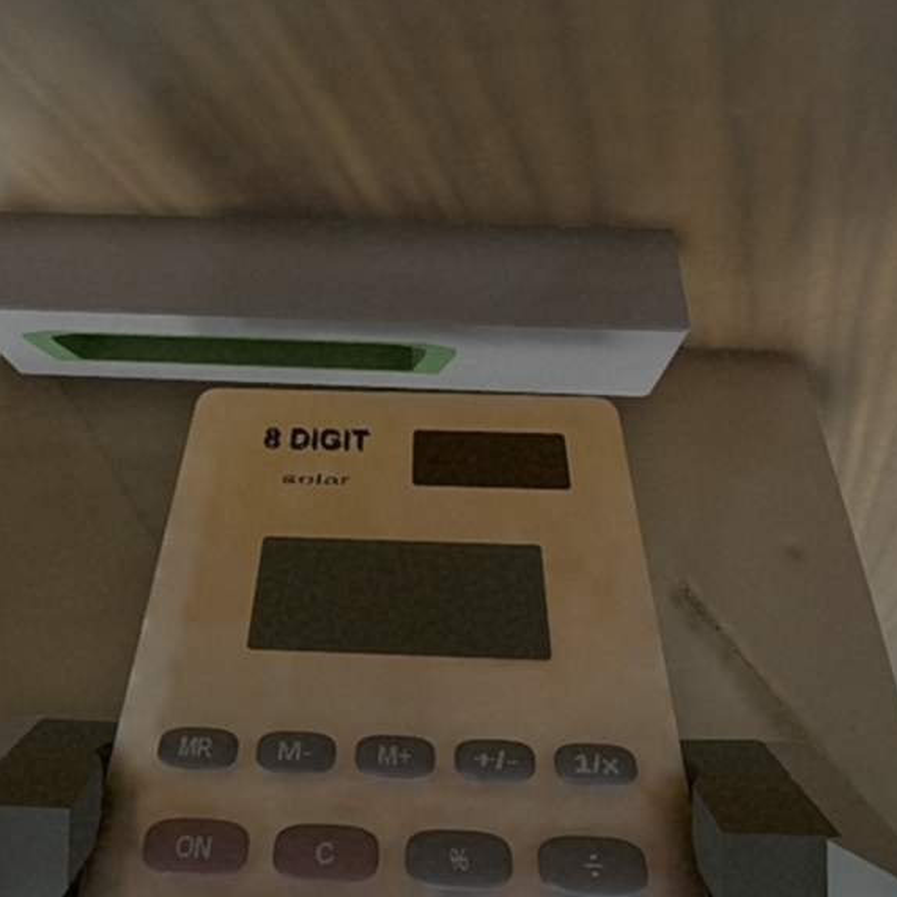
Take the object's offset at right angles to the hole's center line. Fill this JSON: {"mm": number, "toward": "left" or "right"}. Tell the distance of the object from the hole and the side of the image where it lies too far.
{"mm": 24.3, "toward": "right"}
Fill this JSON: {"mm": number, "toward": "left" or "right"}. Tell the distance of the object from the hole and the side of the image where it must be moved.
{"mm": 24.3, "toward": "left"}
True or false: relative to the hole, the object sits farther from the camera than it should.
False
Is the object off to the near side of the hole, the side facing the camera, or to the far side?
near
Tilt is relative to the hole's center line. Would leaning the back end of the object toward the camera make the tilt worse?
Yes
